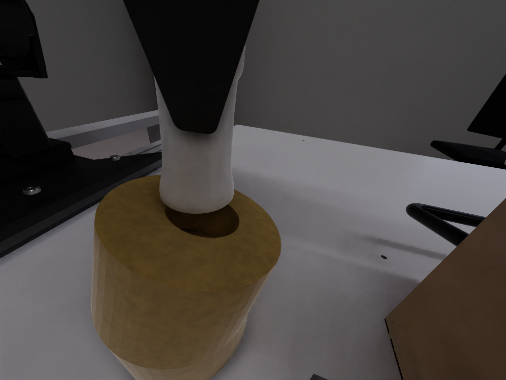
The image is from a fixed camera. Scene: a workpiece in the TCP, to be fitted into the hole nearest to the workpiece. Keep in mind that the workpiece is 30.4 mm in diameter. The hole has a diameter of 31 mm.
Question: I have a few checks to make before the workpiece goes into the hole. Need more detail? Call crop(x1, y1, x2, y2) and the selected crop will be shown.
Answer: crop(60, 80, 240, 260)
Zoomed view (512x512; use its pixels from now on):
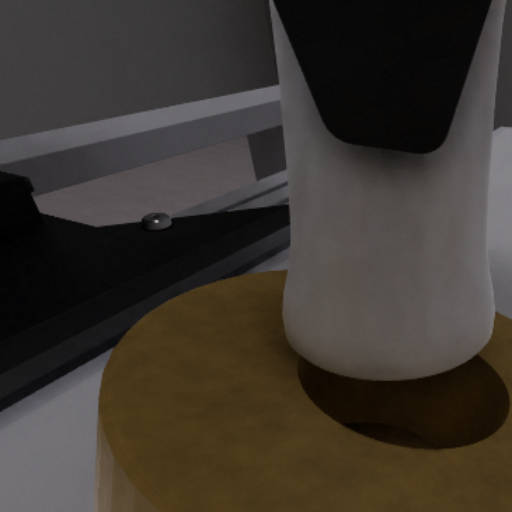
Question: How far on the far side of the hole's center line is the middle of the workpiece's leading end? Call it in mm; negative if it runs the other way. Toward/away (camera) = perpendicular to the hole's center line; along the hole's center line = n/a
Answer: 6
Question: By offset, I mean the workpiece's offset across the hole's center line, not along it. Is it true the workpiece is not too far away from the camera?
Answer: No
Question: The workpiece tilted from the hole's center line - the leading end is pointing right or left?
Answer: right
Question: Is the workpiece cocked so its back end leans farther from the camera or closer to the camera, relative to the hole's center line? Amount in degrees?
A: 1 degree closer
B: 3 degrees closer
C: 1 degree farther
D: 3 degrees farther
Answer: B
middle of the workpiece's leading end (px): x=394, y=328
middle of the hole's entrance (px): x=411, y=376
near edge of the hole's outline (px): x=394, y=445
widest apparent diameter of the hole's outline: 217 px
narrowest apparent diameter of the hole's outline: 119 px
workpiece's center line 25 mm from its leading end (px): x=393, y=164
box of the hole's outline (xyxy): [297, 322, 509, 449]
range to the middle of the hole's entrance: 8.1 cm
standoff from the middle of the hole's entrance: 4 mm
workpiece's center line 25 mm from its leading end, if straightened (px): x=438, y=173
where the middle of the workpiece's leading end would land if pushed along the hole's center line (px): x=388, y=348
